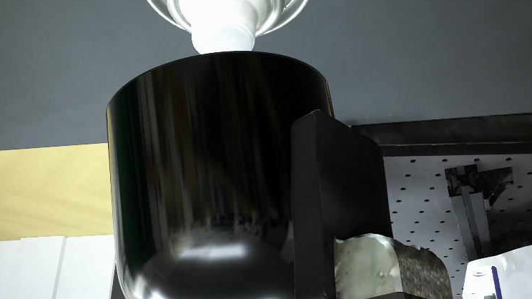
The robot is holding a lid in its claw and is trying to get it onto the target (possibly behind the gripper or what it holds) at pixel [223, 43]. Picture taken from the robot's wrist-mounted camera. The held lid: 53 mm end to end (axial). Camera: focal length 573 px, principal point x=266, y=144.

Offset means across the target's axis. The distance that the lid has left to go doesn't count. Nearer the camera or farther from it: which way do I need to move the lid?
Farther from it.
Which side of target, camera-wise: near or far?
Near.
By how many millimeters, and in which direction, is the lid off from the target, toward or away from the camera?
1.6 mm toward the camera
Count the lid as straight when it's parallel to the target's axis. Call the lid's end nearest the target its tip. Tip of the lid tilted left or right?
Left
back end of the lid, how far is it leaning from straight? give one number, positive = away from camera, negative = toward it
+7°
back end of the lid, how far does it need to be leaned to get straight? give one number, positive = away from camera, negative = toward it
-7°
